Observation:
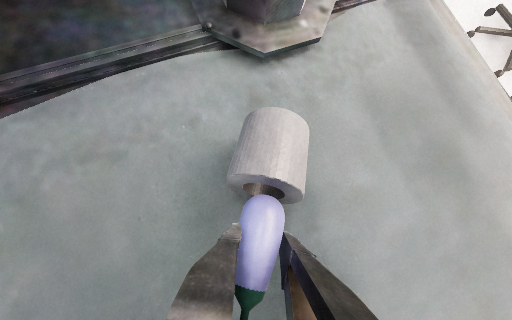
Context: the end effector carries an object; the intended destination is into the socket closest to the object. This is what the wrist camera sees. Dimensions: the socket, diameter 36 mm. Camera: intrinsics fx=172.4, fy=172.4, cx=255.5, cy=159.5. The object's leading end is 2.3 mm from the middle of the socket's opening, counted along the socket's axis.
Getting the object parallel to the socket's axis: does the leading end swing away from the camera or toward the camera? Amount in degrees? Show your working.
If it were straight, the object would be seen about 73° from end-on
It's seen about 73° from end-on
Its back end leans 73 - 73 = 0°
=> 0 deg

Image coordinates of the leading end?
[266, 196]

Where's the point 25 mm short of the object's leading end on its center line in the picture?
[260, 227]

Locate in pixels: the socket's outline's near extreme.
[264, 184]

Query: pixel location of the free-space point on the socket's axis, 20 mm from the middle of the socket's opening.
[258, 216]

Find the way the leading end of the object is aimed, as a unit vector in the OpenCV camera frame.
[0.20, -0.86, 0.47]

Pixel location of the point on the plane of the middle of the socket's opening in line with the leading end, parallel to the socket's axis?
[267, 193]
